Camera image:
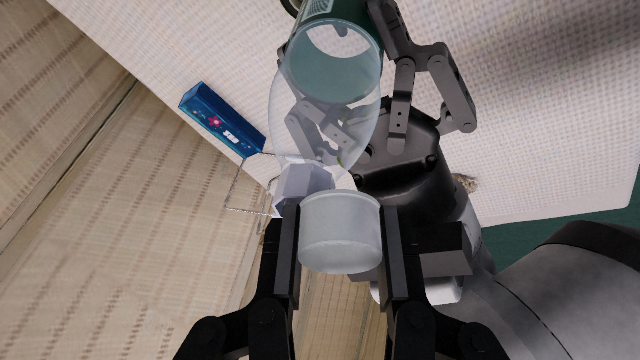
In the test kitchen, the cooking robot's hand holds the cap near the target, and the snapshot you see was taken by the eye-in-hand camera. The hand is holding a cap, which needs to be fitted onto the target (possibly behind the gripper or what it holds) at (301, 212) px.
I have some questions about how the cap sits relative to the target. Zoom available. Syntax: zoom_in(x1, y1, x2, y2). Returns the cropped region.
zoom_in(250, 100, 500, 350)
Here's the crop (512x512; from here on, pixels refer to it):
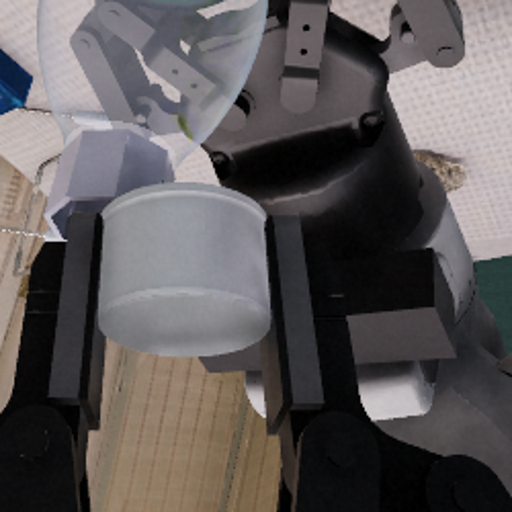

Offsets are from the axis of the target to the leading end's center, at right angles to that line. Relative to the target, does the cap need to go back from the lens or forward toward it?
Back from the lens, 11.7 mm.

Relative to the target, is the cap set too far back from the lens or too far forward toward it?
Too far forward toward the lens, 11.7 mm.

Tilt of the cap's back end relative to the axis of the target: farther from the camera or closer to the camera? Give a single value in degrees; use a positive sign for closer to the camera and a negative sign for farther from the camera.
-1

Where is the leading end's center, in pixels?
[183, 227]

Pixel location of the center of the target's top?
[104, 229]

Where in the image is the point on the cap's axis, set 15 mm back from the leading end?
[183, 296]

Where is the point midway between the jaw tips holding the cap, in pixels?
[183, 261]

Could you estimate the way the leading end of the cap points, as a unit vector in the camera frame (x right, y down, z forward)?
[0.03, -0.82, 0.56]

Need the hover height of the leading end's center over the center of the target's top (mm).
2.6

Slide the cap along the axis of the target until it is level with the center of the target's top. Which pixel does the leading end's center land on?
[184, 216]

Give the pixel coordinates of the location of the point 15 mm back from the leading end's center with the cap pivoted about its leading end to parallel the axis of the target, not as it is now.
[173, 294]
